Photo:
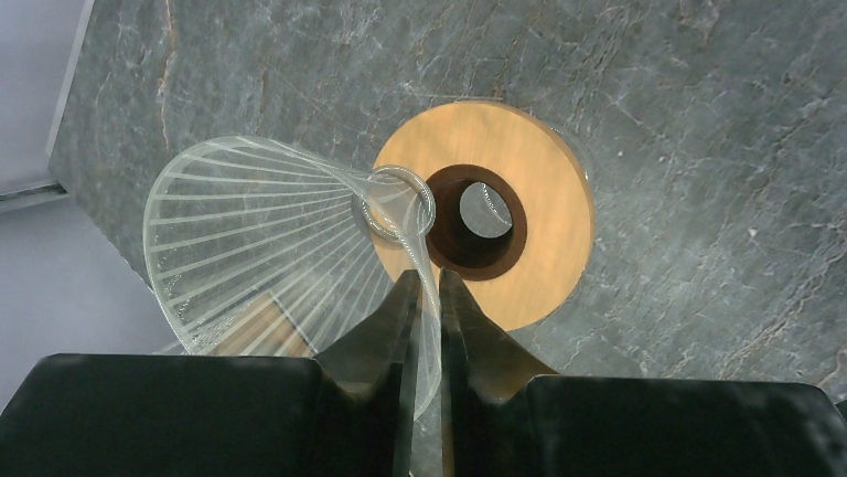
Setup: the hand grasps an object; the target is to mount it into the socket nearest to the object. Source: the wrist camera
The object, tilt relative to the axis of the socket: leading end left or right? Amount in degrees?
5° left
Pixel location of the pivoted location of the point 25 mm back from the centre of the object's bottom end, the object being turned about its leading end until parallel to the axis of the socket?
(363, 221)
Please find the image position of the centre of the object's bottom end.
(397, 204)
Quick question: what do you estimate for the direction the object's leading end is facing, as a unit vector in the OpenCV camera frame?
[0.37, -0.42, 0.83]
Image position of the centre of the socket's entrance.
(467, 224)
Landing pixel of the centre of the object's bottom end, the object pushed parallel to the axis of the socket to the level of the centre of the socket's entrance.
(453, 175)
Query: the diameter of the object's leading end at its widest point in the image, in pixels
84
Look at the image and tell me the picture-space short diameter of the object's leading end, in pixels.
69
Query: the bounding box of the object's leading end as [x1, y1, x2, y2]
[360, 164, 436, 241]
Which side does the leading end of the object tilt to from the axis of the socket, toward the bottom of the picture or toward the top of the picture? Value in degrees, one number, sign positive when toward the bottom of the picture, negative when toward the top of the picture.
-6
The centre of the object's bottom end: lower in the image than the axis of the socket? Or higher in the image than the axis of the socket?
higher
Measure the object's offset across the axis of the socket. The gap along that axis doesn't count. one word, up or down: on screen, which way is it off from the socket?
up
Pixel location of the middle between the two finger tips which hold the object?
(429, 266)
